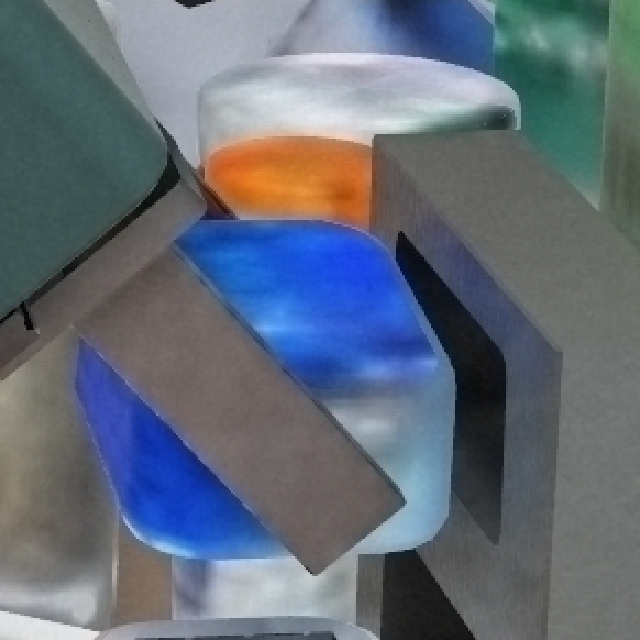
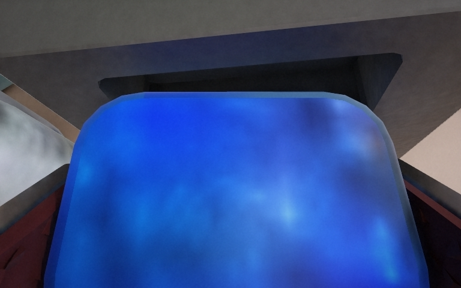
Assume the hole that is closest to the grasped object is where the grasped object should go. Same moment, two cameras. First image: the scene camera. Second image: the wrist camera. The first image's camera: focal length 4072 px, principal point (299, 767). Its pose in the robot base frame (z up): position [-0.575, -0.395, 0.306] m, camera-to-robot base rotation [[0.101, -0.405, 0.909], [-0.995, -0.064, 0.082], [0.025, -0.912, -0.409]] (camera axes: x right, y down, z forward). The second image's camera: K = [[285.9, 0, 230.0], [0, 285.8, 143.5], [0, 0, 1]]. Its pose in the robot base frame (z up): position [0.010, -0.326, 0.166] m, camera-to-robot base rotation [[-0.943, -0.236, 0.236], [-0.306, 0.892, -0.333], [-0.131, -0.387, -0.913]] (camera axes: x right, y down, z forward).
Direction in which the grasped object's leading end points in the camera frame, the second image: [-0.01, -0.93, 0.38]
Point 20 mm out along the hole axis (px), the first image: (320, 389)
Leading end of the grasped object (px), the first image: (419, 376)
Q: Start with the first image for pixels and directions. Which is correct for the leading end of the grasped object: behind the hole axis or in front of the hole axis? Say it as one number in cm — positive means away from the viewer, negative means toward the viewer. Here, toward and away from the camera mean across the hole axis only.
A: 0.33
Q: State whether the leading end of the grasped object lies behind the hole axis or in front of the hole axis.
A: Behind
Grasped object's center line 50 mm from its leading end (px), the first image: (103, 397)
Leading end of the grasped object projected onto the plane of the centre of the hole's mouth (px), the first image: (439, 375)
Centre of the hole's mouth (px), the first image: (445, 383)
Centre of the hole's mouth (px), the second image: (246, 103)
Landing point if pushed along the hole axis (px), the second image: (232, 104)
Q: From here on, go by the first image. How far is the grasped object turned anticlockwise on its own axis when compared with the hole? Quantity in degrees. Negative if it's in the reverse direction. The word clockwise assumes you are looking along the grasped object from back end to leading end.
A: -8
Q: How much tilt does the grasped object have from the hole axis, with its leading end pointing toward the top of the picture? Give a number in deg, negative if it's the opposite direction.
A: 1
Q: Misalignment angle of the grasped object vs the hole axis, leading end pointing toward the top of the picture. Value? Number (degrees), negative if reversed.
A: 1
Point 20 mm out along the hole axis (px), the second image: (249, 178)
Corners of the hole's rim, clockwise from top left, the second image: (88, 79), (414, 50), (366, 121), (143, 136)
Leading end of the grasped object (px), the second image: (232, 116)
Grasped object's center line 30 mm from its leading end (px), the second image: (235, 239)
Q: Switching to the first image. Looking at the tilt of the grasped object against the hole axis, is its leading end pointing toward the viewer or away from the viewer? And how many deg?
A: 0 deg
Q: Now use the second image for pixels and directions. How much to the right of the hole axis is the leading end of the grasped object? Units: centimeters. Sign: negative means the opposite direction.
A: -0.35
